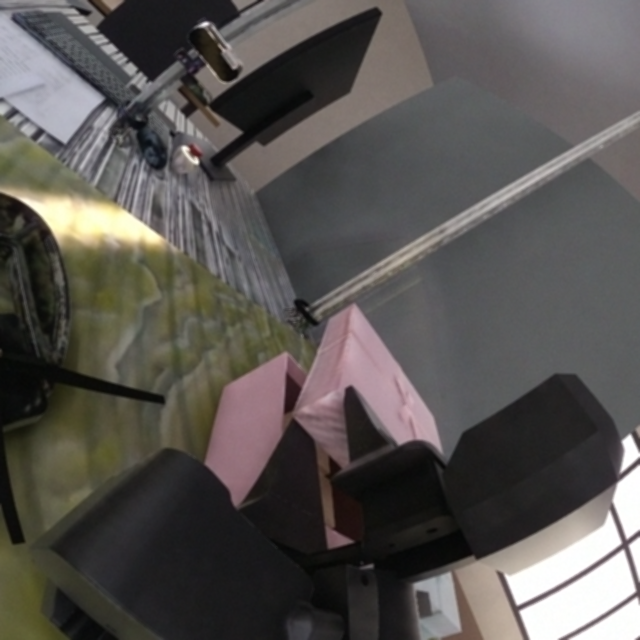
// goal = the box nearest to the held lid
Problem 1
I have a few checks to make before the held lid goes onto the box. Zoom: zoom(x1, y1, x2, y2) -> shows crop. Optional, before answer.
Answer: zoom(150, 260, 530, 640)
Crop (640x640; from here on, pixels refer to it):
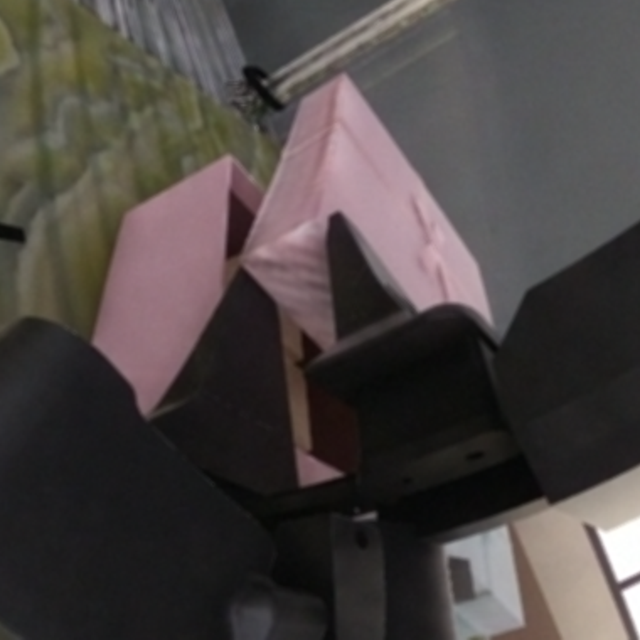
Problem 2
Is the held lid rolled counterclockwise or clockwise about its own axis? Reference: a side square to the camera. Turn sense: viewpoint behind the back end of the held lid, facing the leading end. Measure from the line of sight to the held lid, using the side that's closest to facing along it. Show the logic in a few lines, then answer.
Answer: Across its leading end, its midline runs from (278, 155) to (451, 370)
Square to the camera, that would run from (306, 140) to (447, 418)
So it's rolled about 33° counterclockwise
Answer: Counterclockwise
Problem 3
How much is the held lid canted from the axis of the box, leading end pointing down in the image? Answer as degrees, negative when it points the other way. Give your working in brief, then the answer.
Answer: Leading end at (377, 279)
30 mm back along its center line: (433, 250)
If it were straight, that would be at (434, 249)
The difference has a component of 0.0 px down in the image
At about 2.17 px/mm, that's 0.0 / 2.17 = 0.0 mm
Its back end leans asin(0.0 / 30) = 0° that way
Answer: 0
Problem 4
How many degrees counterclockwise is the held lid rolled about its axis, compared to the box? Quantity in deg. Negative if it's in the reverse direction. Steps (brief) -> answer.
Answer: Across its leading end, its midline runs from (278, 155) to (451, 370)
Matched to the box, that would run from (274, 178) to (446, 345)
So it's rolled about 14° clockwise
Answer: -14
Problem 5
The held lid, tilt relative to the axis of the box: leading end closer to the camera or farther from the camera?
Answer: Farther
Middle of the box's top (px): (316, 335)
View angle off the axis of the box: 68 deg
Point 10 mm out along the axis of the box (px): (334, 327)
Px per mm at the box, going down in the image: 2.0
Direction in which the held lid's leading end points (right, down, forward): [-0.79, 0.53, 0.30]
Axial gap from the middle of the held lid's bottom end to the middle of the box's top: 39.4 mm
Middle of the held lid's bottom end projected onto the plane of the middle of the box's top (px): (305, 313)
